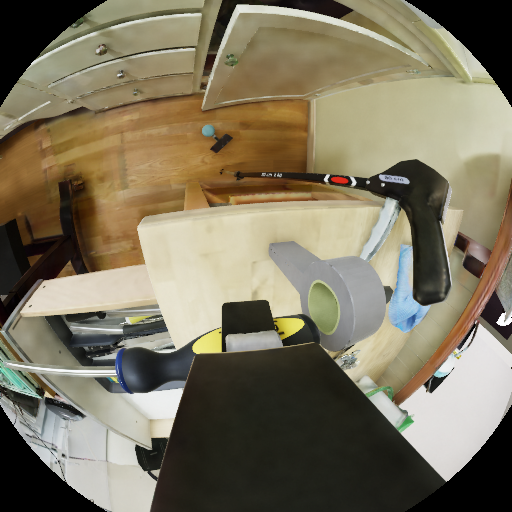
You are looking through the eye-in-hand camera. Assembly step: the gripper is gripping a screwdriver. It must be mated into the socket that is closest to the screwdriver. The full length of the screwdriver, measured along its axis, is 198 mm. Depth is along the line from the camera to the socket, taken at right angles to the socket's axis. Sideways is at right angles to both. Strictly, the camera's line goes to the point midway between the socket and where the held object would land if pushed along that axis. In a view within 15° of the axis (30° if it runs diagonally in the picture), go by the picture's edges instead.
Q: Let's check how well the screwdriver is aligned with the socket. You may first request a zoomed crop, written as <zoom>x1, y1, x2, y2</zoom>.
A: <zoom>120, 170, 430, 480</zoom>
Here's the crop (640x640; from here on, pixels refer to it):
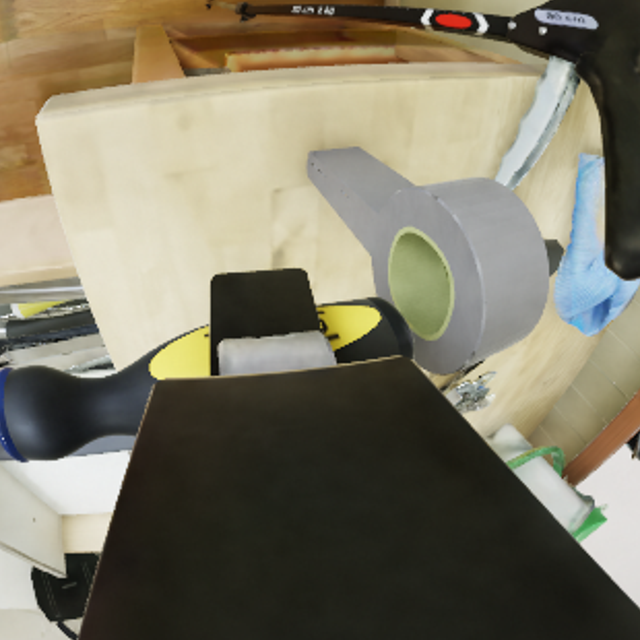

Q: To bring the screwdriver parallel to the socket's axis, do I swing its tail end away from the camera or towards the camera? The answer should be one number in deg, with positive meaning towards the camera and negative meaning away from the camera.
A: 0

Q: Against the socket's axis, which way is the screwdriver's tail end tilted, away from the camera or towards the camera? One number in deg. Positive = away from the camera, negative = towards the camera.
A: 0

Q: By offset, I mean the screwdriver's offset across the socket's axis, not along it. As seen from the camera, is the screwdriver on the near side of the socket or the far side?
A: near

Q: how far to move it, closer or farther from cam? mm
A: farther, 2.8 mm

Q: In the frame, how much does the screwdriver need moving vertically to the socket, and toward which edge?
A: 12.1 mm, toward the top edge

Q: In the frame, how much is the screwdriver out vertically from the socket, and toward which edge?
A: 12.1 mm, toward the bottom edge

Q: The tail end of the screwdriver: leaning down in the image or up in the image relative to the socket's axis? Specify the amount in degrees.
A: Down, 1 deg

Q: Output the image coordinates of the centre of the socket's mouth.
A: [417, 284]

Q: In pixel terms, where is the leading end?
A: [398, 337]

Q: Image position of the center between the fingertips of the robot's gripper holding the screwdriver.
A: [262, 333]

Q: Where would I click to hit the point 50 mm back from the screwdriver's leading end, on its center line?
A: [202, 390]

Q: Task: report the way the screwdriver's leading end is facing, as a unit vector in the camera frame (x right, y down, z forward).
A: [0.94, -0.13, 0.30]

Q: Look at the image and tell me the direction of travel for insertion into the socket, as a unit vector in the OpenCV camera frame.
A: [0.95, -0.12, 0.29]

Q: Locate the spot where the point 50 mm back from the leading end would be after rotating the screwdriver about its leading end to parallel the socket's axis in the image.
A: [201, 387]

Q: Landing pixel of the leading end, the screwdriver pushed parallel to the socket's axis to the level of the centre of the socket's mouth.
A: [435, 324]

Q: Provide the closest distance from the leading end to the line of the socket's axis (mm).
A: 12.4 mm
